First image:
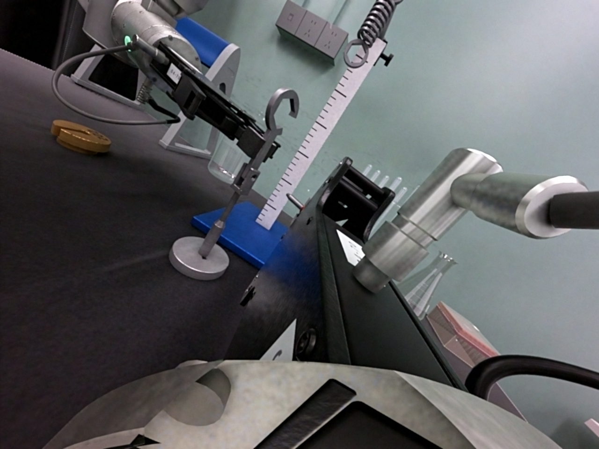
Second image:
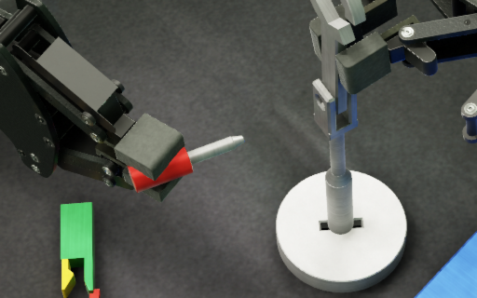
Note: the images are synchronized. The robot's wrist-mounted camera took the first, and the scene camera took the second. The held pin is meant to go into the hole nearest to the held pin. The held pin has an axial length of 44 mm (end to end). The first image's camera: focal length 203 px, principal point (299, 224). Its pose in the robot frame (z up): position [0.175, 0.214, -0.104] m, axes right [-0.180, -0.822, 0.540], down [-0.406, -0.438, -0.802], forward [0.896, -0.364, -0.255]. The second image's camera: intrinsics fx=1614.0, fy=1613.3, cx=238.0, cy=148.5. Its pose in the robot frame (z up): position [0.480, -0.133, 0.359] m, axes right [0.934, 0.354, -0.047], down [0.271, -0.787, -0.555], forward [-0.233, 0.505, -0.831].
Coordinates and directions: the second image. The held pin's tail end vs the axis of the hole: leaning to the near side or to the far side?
Far side
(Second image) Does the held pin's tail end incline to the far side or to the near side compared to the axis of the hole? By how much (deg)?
Far side, 5 degrees
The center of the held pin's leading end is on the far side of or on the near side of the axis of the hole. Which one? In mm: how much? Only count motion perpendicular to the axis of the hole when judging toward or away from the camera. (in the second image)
Near side, 7.4 mm
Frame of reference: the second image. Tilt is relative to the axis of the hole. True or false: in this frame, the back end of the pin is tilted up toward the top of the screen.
True
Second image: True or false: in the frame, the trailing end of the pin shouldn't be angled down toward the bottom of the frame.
False
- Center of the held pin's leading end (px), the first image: (287, 194)
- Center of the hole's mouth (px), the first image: (253, 177)
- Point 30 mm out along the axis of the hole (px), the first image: (277, 197)
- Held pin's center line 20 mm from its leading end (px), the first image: (302, 208)
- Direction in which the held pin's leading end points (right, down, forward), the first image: [-0.65, -0.63, 0.42]
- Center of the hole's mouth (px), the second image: (320, 102)
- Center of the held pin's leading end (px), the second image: (243, 138)
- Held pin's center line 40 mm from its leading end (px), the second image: (141, 175)
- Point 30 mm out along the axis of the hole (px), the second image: (251, 137)
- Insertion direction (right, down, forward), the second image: [0.87, -0.45, 0.21]
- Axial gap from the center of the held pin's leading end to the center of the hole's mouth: 34.5 mm
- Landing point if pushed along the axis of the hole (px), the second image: (324, 97)
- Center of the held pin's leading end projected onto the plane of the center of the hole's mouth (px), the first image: (259, 171)
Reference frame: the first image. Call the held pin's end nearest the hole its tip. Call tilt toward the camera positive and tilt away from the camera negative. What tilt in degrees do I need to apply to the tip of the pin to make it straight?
+8°
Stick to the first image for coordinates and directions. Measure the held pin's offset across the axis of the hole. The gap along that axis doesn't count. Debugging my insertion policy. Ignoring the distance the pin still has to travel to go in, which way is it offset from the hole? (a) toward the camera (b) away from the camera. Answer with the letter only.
b
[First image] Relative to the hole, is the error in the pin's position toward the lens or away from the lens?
Away from the lens
